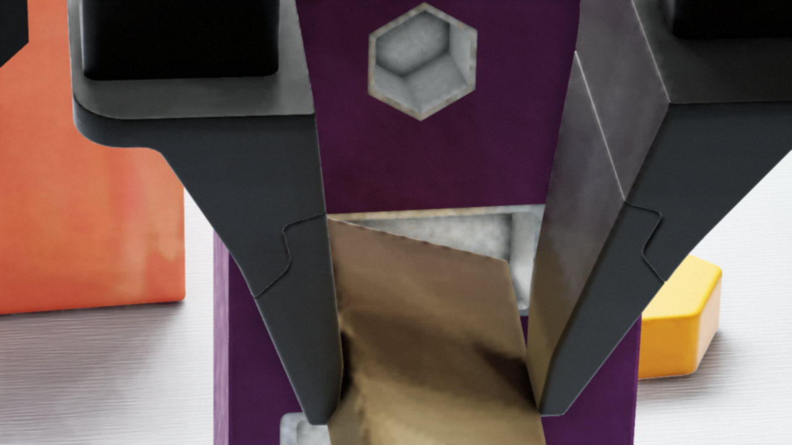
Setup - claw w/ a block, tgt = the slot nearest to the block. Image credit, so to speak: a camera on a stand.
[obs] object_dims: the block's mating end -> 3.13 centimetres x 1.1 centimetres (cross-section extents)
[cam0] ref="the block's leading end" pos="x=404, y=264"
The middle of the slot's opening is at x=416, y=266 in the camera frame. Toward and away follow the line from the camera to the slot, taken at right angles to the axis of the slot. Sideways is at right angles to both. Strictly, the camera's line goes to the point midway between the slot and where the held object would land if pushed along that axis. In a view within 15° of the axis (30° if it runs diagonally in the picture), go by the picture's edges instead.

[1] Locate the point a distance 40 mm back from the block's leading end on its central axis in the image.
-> x=447, y=431

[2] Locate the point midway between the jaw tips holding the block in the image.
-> x=424, y=406

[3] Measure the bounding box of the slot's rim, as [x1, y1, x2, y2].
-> [297, 211, 535, 321]

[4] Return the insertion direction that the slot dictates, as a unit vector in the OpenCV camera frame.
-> [-0.18, -0.39, 0.90]

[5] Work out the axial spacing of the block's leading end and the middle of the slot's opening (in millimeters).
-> 4.7 mm

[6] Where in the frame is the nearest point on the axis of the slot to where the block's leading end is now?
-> x=421, y=279

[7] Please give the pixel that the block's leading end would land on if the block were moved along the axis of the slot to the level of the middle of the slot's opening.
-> x=398, y=252

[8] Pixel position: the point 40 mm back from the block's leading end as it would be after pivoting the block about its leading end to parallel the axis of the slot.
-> x=455, y=381

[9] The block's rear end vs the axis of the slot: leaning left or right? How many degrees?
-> Left, 6 deg

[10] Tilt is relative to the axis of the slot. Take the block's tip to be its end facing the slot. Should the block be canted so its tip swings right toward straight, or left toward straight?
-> Left

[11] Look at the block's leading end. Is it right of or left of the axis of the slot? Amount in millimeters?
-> Left, 1.6 mm

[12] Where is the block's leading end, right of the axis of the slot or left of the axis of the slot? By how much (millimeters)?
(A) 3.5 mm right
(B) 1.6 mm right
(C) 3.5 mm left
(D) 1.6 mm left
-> D

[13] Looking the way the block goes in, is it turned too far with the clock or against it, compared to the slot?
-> With it

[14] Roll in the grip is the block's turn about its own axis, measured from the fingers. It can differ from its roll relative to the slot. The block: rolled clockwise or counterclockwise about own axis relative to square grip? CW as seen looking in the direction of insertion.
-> Clockwise

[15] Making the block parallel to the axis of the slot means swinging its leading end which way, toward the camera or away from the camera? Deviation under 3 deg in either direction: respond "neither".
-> Away

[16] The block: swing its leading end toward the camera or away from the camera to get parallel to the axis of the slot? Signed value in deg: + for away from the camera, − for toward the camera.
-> +11

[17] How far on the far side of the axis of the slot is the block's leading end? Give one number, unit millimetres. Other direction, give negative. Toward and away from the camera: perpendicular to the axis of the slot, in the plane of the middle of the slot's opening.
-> -3.5

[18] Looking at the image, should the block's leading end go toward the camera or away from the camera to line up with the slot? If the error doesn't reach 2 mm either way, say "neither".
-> Away

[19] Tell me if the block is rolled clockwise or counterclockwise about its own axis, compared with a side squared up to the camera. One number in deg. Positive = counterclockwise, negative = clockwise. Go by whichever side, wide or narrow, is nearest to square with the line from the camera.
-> -34
